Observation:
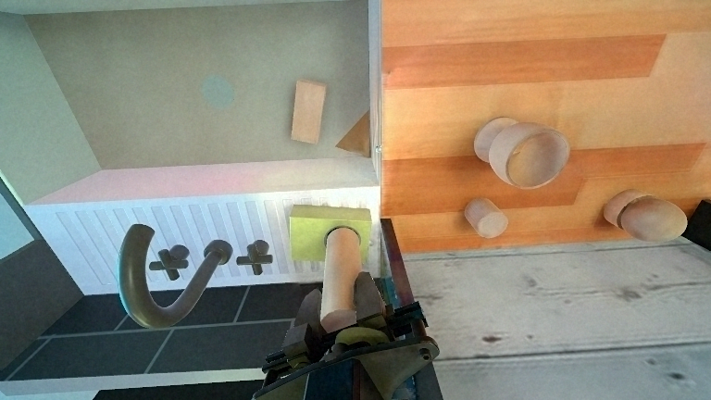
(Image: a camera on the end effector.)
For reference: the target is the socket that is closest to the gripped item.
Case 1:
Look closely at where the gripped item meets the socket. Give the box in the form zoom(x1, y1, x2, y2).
zoom(230, 200, 390, 360)
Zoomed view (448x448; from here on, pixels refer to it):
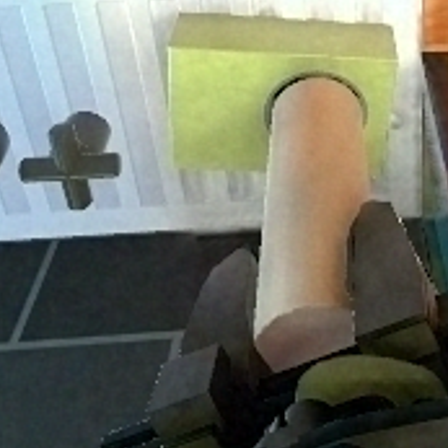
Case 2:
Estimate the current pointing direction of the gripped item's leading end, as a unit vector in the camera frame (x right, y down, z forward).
[-0.05, -0.45, 0.89]
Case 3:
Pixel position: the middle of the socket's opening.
(316, 114)
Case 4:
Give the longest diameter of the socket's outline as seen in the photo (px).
96 px
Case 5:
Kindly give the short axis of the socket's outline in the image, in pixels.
78 px
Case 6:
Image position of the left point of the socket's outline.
(268, 115)
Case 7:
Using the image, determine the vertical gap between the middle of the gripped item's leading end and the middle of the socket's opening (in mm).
9.6 mm
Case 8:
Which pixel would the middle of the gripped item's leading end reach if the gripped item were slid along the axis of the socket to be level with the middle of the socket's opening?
(317, 98)
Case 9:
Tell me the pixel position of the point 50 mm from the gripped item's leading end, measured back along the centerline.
(318, 225)
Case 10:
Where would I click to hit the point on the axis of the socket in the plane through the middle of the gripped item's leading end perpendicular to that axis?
(316, 132)
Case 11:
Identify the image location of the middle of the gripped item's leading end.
(317, 115)
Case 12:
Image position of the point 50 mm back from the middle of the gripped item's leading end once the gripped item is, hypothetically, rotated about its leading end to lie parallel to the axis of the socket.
(317, 227)
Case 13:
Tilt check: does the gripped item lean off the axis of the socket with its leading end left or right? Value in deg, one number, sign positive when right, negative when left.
0
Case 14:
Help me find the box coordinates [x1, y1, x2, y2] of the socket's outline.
[268, 74, 363, 152]
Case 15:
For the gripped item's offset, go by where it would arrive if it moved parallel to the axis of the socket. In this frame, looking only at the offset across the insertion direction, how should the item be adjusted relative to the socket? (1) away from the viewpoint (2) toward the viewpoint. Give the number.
1
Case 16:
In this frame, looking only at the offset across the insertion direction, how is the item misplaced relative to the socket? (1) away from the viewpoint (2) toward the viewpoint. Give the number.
2
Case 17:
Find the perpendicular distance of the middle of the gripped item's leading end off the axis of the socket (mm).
6.6 mm
